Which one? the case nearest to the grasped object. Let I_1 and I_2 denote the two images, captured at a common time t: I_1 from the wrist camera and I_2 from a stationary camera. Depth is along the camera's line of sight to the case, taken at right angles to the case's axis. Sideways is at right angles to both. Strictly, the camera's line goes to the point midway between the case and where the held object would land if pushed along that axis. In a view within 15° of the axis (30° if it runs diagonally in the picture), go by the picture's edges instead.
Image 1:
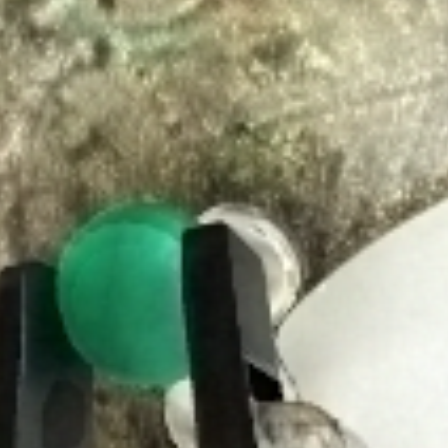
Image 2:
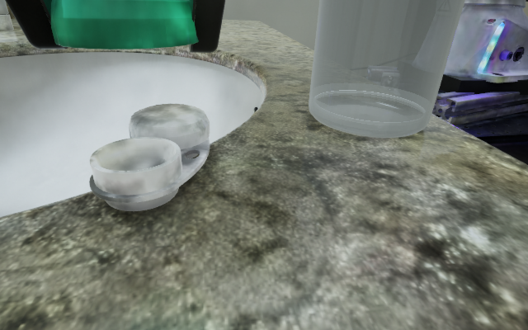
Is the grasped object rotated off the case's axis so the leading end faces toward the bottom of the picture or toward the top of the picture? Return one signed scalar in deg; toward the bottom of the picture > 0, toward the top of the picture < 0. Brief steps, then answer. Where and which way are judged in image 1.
Leading end at (150, 286)
10 mm back along its center line: (132, 308)
If it were straight, that would be at (130, 307)
The difference has a component of 1.2 px toward the bottom of the picture
At about 5.79 px/mm, that's 1.2 / 5.79 = 0.2 mm
Its rear end leans asin(0.2 / 10) = 1° that way, so its leading end points toward the top of the picture
Final answer: -1
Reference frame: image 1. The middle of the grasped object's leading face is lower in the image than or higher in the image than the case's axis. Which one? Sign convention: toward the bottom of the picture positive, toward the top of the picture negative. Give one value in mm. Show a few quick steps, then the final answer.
Leading end at (150, 286), case at (233, 278)
Gap along the axis ≈ 34.6 mm
Pushed straight on, it lands at (200, 232)
Its miss has a component of 42.7 px toward the top of the picture
Scale that way ≈ 4.35 px/mm
Offset = 42.7 / 4.35 = 9.8 mm
Final answer: -9.8
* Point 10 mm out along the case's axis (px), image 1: (223, 294)
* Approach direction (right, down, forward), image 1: [0.34, -0.08, 0.94]
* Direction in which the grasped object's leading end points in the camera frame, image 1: [0.31, -0.10, 0.95]
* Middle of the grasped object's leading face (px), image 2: (132, 41)
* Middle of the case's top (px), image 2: (136, 152)
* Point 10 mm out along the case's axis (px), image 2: (132, 122)
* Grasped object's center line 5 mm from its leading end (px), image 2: (129, 18)
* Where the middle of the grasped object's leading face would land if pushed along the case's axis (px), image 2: (150, 168)
